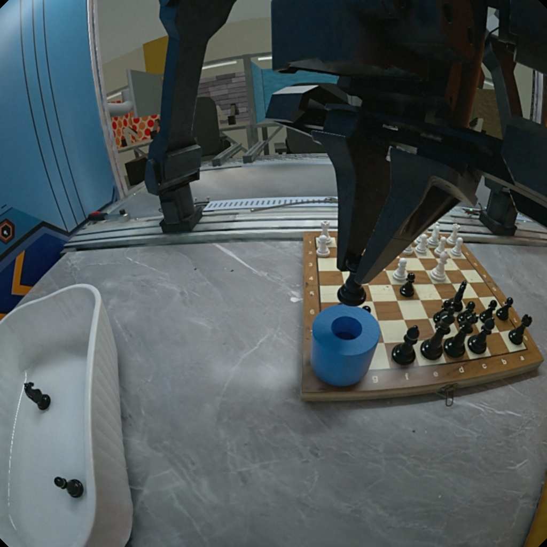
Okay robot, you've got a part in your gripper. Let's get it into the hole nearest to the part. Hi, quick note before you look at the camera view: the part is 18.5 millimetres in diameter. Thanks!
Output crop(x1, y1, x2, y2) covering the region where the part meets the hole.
crop(290, 230, 430, 370)
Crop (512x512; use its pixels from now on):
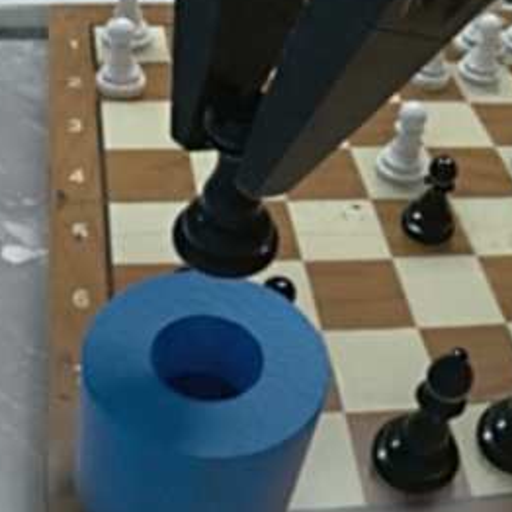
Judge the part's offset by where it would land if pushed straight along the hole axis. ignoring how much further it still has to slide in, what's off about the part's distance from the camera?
it's too far
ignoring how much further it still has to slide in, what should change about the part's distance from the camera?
make it closer
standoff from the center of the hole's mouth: 24.7 mm
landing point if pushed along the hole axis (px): [208, 344]
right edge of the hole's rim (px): [264, 365]
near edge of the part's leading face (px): [218, 282]
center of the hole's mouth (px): [207, 356]
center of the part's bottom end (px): [224, 245]
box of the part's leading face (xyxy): [170, 210, 278, 283]
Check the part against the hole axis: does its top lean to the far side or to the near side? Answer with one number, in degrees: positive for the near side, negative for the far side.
0
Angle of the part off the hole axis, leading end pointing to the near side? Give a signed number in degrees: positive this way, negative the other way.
0
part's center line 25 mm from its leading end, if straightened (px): [241, 122]
